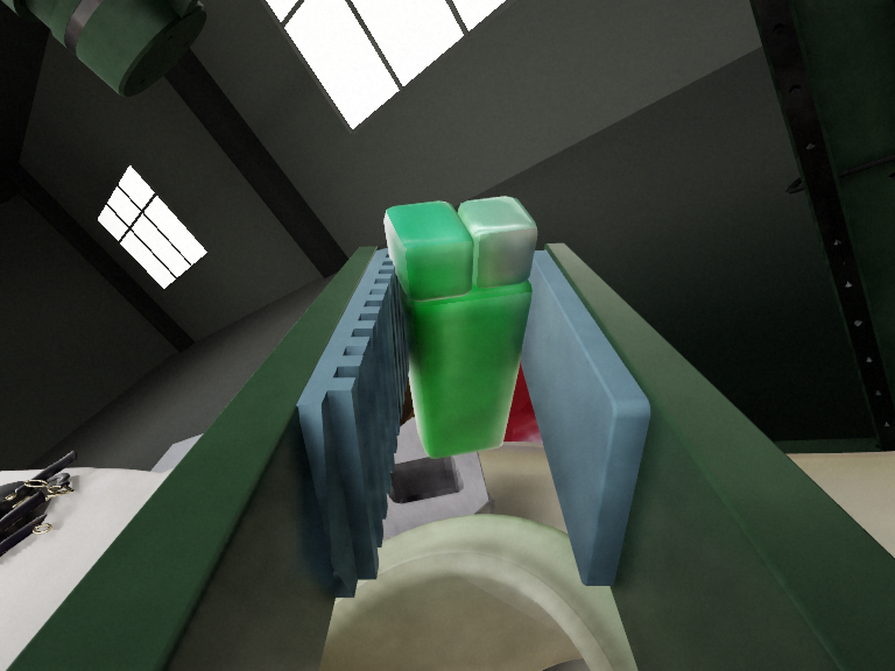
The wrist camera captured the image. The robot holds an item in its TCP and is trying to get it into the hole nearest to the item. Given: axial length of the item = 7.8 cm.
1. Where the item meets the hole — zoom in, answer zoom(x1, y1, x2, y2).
zoom(340, 210, 690, 560)
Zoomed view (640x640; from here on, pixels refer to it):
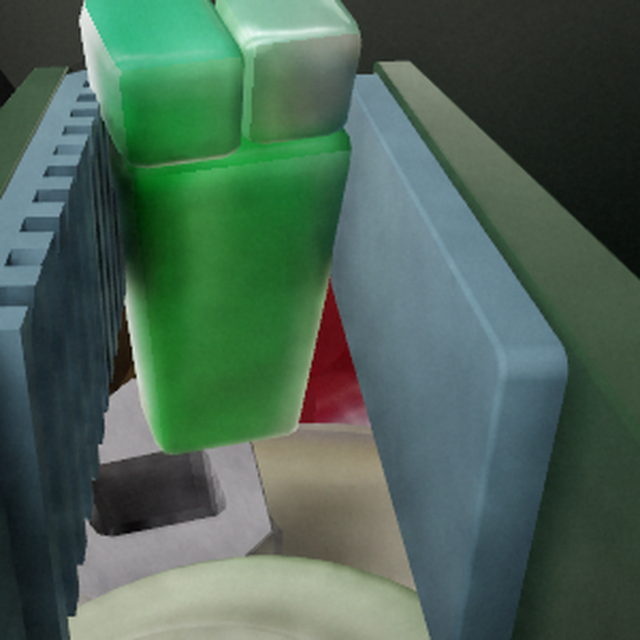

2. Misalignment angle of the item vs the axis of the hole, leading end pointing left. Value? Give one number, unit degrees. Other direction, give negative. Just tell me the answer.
4

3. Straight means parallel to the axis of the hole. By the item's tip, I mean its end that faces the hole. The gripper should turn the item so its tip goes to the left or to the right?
So the tip goes to the right.

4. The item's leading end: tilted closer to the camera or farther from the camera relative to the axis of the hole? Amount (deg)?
Farther, 1°

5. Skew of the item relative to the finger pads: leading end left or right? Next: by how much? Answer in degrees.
Left, 1°
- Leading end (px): (218, 419)
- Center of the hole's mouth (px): (150, 490)
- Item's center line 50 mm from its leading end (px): (230, 226)
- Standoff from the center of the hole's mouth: 28.0 mm
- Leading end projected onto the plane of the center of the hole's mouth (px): (226, 482)
